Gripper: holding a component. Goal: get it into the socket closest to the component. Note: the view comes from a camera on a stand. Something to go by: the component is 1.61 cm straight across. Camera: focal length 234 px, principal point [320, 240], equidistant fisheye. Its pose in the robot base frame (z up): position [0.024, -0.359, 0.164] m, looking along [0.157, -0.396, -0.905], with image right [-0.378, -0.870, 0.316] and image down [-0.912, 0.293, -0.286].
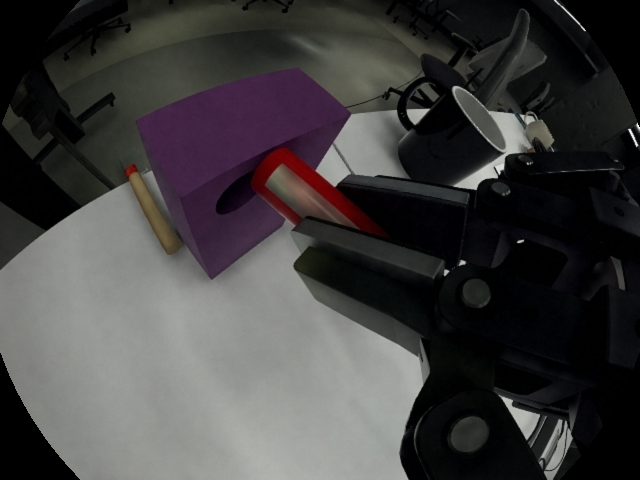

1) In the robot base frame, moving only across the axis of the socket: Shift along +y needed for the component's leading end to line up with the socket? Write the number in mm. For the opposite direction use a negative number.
9
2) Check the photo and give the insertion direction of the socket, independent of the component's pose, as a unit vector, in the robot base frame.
[0.94, 0.34, 0.00]
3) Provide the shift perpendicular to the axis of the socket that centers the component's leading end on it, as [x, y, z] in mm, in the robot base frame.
[-3.1, 8.6, -7.3]
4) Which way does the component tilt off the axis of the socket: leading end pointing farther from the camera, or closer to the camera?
farther
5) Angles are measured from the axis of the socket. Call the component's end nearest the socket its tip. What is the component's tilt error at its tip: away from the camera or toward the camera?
The tip is off by 3° away from the camera.
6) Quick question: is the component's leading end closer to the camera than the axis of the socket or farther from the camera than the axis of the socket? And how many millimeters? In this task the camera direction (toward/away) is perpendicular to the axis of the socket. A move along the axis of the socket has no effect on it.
3 mm closer
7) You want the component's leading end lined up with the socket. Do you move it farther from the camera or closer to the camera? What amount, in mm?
3 mm farther
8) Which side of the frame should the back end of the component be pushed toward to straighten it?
Left
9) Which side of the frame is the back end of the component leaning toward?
Right
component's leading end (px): [270, 169]
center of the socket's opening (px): [242, 192]
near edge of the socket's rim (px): [231, 183]
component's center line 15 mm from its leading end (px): [306, 199]
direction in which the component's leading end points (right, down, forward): [-0.75, -0.66, 0.06]
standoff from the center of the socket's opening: 1 mm
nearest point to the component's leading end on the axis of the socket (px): [244, 195]
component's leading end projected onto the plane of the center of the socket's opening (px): [267, 166]
